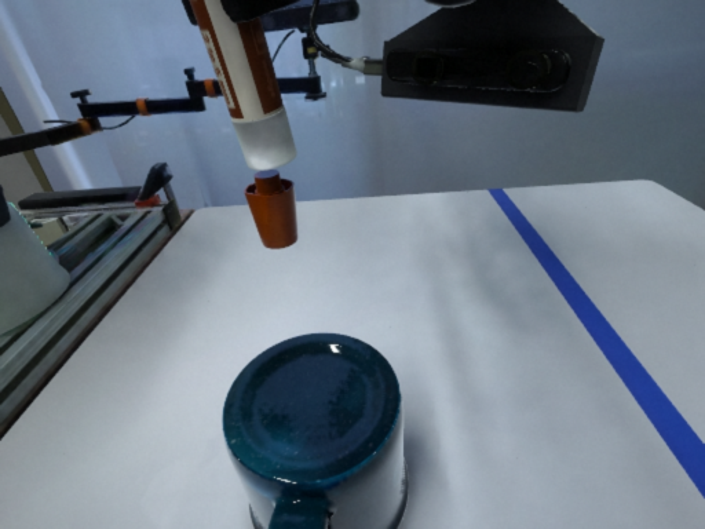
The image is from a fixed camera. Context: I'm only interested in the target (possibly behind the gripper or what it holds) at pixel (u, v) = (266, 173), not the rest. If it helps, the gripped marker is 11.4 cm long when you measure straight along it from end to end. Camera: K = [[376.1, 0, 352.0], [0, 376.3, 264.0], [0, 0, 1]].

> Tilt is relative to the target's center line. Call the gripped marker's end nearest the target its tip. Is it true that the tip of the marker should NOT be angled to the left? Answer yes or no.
no
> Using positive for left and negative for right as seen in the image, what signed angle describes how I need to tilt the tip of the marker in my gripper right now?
6°
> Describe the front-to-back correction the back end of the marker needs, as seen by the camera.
Leaning away from the camera
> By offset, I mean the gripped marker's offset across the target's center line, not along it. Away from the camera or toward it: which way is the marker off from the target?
toward
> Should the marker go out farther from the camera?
Yes
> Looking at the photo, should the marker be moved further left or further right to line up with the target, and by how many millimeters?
Further left, 3 mm
